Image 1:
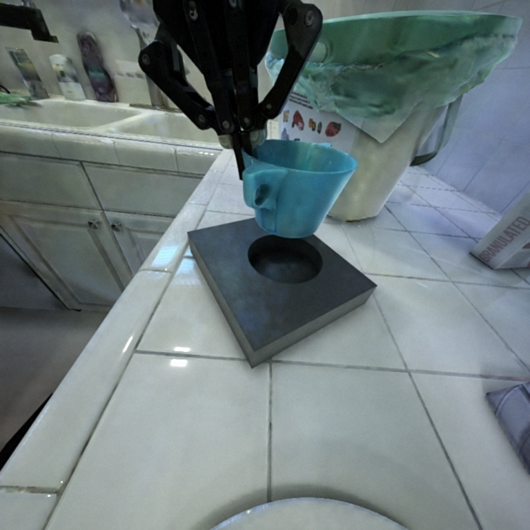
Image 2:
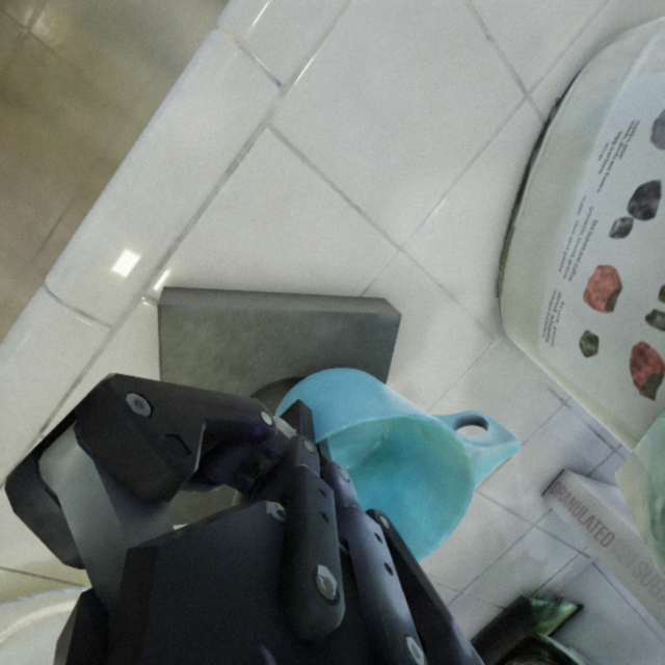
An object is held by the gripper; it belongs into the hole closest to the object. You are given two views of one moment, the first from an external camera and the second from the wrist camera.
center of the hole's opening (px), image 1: (285, 255)
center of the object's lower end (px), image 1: (286, 220)
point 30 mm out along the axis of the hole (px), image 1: (290, 231)
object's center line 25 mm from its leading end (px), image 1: (291, 198)
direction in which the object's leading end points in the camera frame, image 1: [-0.10, 0.74, 0.67]
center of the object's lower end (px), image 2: (332, 418)
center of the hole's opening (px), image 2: (293, 430)
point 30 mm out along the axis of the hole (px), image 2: (302, 463)
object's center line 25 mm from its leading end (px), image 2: (345, 448)
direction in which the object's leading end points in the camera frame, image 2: [-0.26, -0.42, 0.87]
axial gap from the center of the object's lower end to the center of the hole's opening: 23.4 mm
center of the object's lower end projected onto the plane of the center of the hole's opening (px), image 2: (322, 395)
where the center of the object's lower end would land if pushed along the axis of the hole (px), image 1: (283, 238)
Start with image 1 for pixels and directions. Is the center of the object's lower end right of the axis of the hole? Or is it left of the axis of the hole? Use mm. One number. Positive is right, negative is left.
-5.6
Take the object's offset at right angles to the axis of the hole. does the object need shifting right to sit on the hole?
yes
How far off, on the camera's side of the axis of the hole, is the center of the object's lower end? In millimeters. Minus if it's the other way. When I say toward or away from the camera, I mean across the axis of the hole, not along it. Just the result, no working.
-29.2
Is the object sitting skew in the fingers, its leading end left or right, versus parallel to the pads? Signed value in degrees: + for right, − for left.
-14.2
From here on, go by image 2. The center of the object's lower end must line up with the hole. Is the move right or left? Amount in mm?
23.8 mm left
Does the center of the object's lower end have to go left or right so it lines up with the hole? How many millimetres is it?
23.8 mm left
